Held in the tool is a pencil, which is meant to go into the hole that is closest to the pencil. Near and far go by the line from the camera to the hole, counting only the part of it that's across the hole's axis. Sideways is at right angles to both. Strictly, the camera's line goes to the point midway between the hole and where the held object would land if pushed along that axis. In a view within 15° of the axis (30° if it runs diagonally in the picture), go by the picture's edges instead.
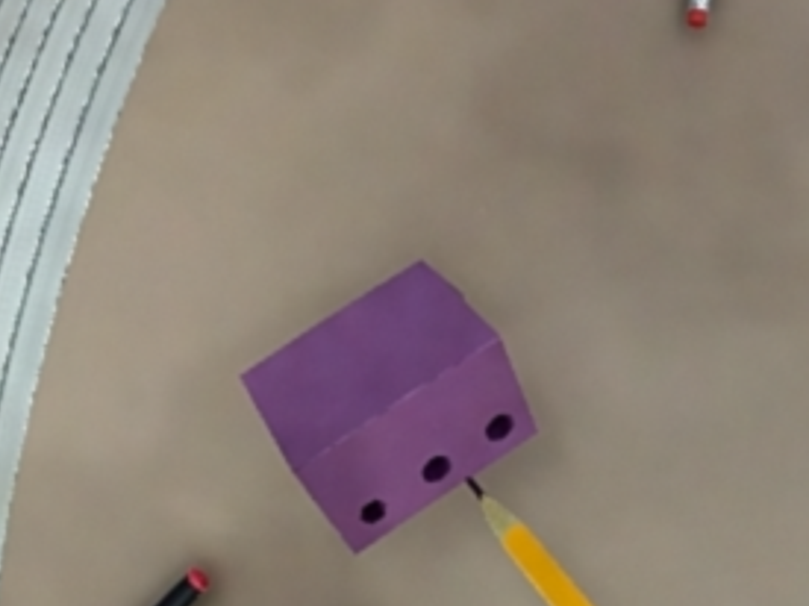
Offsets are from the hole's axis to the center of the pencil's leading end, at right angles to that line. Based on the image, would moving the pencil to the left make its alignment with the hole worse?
No
